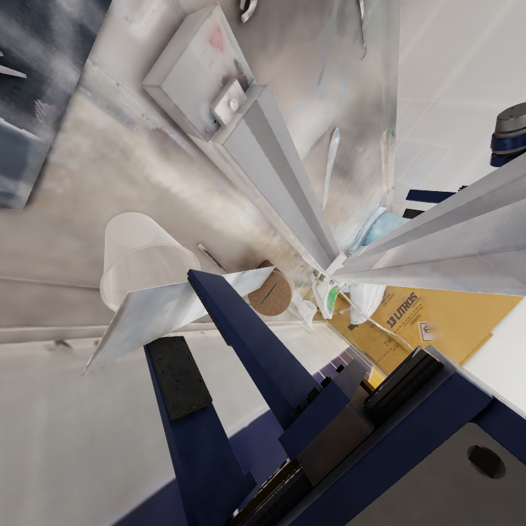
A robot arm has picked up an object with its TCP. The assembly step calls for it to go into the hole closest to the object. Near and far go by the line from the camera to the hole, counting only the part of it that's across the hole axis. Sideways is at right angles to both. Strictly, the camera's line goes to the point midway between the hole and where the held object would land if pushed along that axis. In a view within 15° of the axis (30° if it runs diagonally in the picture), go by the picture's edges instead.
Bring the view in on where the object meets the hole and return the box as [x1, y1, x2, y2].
[210, 230, 310, 330]
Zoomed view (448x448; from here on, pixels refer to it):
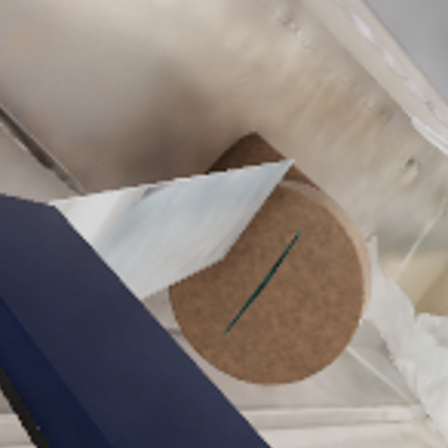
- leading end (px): [257, 209]
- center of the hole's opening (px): [262, 285]
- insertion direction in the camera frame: [0.27, -0.04, 0.96]

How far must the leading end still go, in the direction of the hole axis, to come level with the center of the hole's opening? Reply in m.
Can't tell exactly from this far: roughly 0.0000 to 0.0160 m. A closer look would settle it.
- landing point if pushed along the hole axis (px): [257, 209]

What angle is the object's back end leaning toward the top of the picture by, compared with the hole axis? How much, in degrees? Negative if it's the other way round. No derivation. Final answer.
1

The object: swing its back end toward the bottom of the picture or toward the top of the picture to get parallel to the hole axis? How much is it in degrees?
down, 1°

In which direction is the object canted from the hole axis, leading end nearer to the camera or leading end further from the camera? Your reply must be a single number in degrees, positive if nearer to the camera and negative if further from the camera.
0
